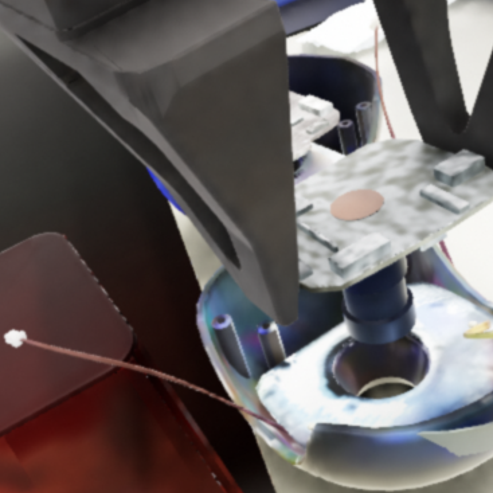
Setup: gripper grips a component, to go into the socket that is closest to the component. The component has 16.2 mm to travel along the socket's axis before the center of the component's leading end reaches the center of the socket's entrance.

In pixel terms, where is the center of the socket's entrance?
(380, 362)
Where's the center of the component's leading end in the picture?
(380, 321)
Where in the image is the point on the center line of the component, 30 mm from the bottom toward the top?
(359, 217)
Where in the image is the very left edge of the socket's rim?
(332, 370)
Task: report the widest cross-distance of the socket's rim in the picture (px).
99 px
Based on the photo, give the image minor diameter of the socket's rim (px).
68 px
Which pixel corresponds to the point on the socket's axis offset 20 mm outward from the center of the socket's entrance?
(368, 303)
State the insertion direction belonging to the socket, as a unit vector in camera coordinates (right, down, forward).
[0.31, 0.75, 0.59]
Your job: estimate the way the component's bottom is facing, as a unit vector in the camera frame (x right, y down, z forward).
[0.32, 0.75, 0.57]
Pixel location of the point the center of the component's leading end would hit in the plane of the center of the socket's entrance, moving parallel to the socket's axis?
(390, 369)
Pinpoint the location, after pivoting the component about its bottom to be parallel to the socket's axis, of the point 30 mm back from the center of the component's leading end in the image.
(360, 218)
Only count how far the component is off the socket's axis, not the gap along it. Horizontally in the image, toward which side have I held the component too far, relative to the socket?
The right.
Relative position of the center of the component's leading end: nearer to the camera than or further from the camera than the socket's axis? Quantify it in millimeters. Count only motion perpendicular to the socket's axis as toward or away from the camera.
Nearer, 3 mm
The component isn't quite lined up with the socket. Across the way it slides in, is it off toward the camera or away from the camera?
toward
